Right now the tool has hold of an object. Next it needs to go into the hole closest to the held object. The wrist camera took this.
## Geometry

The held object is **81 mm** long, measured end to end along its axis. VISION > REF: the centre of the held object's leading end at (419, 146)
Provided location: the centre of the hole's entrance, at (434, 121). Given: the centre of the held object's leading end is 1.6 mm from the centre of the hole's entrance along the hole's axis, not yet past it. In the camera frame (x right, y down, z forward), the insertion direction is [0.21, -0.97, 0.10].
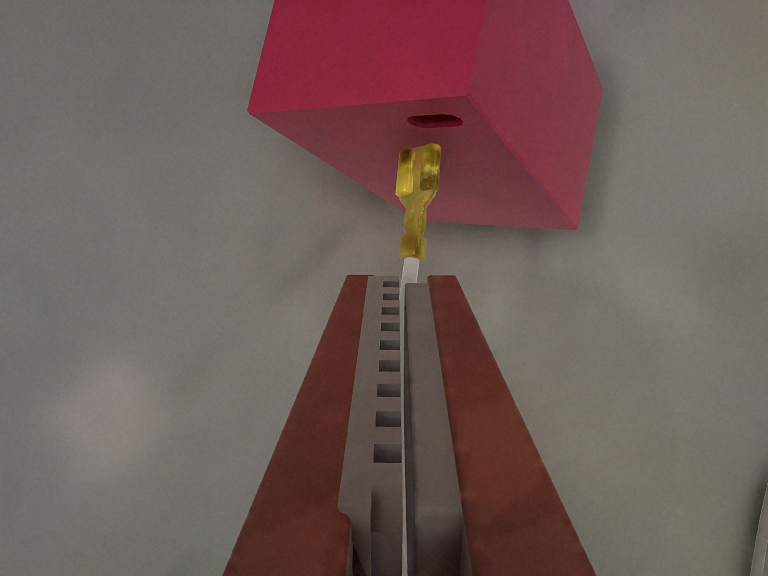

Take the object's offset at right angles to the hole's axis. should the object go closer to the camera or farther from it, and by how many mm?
closer to the camera, 6.6 mm
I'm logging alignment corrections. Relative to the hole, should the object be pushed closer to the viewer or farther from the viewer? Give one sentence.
It should be pushed closer to the viewer.
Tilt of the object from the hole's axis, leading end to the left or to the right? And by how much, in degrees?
9.4° left
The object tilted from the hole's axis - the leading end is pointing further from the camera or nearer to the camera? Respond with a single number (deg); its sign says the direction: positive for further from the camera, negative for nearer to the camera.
+8.4
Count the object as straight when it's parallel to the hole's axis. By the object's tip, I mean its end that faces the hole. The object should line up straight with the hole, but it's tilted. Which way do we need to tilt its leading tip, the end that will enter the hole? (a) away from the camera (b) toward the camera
b
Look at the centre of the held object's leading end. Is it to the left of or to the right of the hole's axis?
Left
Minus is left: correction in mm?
1.4 mm
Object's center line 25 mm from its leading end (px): (414, 302)
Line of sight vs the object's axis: 61.1°
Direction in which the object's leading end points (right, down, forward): [0.05, -0.97, 0.24]
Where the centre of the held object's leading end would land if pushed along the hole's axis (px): (421, 136)
